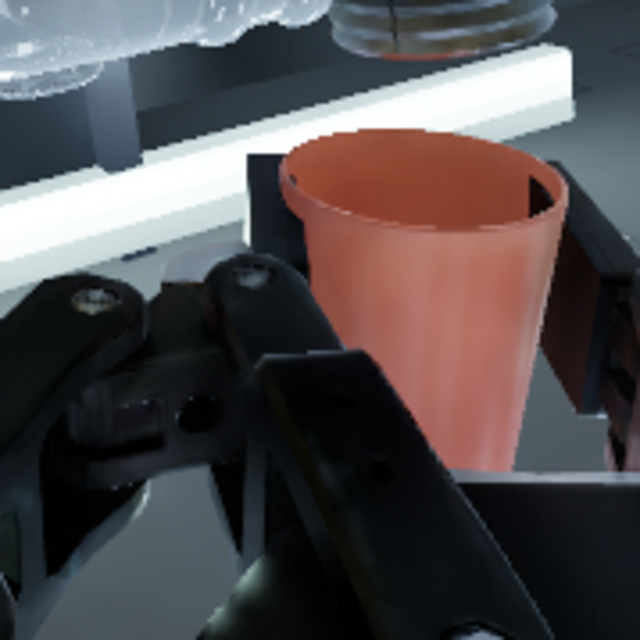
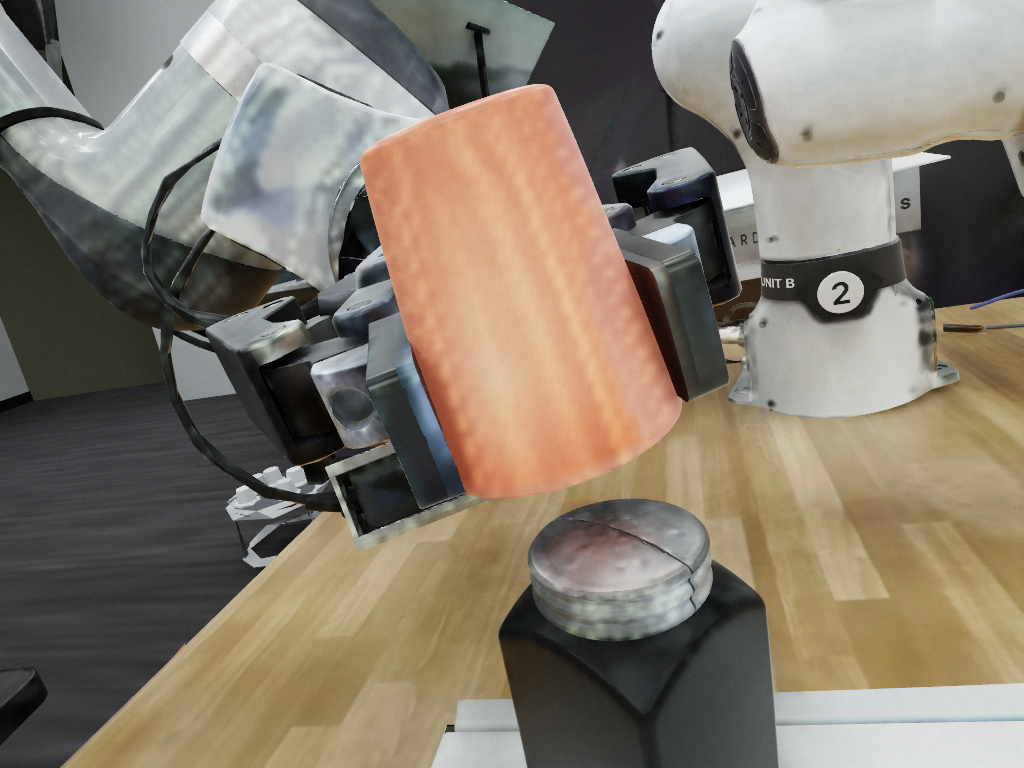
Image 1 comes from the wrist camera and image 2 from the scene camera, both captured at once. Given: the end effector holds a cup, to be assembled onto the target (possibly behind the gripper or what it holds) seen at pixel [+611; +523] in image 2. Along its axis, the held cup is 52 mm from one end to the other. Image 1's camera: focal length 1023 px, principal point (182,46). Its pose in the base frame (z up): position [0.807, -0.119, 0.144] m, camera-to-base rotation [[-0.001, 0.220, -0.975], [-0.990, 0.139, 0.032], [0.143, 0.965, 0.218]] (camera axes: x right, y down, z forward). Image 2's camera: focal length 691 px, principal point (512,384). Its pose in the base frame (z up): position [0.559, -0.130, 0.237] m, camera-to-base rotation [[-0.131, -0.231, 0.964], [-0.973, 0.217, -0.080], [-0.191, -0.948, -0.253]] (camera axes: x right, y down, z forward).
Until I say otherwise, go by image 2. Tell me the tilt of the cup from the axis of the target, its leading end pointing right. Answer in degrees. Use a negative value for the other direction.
7.8

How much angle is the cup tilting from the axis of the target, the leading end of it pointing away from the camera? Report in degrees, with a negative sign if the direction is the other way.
2.0

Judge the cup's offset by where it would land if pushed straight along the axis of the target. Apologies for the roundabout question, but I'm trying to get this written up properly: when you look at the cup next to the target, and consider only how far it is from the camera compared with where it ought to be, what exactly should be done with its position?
Move it closer to the camera

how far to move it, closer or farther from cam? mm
closer, 1 mm

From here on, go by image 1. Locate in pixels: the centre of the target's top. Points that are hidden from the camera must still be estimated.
(445,47)

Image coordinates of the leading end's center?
(420,169)

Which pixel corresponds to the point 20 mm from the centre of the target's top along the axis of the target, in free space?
(456,179)

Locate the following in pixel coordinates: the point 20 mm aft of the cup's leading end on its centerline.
(413,296)

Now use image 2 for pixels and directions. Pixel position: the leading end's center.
(561,435)

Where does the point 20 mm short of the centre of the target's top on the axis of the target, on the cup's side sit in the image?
(592,413)

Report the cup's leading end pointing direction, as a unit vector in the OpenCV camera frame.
[0.32, 0.91, 0.27]

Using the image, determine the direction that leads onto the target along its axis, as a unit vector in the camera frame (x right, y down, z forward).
[0.19, 0.95, 0.25]

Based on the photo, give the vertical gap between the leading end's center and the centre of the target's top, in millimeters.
17

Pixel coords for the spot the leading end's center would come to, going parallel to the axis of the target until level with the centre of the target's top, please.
(578,526)

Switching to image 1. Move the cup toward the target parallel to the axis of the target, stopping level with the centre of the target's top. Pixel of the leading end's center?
(409,56)
